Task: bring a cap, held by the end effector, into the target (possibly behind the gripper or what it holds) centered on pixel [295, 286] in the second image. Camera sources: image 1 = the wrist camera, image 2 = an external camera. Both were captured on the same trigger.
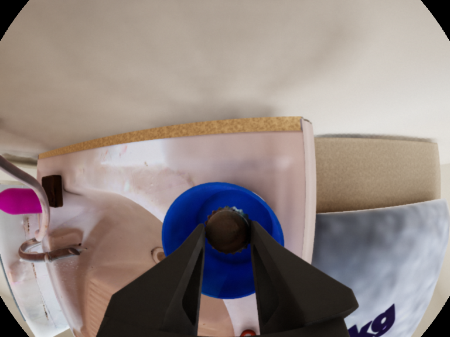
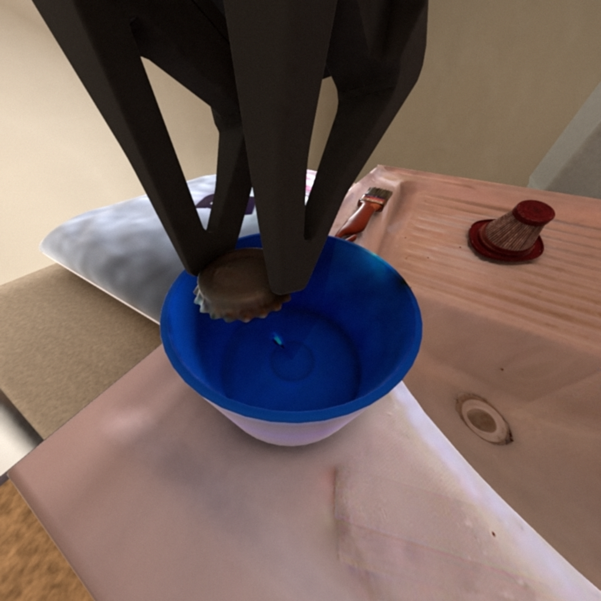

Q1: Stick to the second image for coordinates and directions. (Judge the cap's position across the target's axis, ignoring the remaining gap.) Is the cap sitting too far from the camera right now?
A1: No
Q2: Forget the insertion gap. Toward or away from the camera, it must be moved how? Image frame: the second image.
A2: Away from the camera
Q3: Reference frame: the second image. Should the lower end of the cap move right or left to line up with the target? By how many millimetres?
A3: 17.3 mm right
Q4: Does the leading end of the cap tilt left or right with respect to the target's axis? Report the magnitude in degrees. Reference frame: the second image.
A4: 3° right
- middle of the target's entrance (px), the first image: [217, 247]
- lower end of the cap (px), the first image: [228, 230]
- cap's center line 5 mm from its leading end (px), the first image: [227, 232]
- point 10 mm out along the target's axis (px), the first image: [213, 251]
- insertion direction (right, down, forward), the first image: [0.23, 0.08, 0.97]
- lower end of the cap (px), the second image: [247, 283]
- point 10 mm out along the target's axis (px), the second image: [295, 266]
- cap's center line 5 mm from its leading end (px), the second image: [243, 271]
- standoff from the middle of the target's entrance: 8.6 mm
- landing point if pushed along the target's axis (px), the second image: [250, 301]
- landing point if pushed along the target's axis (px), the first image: [231, 227]
